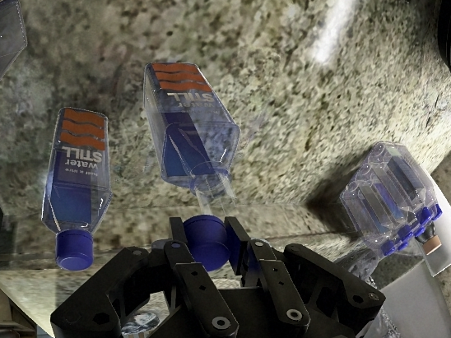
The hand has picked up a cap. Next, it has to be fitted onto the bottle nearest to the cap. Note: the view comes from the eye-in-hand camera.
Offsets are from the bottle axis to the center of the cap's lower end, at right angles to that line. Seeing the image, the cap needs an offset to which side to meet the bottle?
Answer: The right

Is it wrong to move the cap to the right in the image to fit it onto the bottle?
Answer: No

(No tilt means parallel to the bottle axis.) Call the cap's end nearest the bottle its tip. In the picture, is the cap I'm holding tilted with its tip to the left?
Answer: No

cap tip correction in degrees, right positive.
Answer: -4

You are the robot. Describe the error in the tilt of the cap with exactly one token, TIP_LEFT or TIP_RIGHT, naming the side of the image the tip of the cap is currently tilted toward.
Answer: TIP_RIGHT

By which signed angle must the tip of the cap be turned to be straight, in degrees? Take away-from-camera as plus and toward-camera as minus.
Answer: -14°
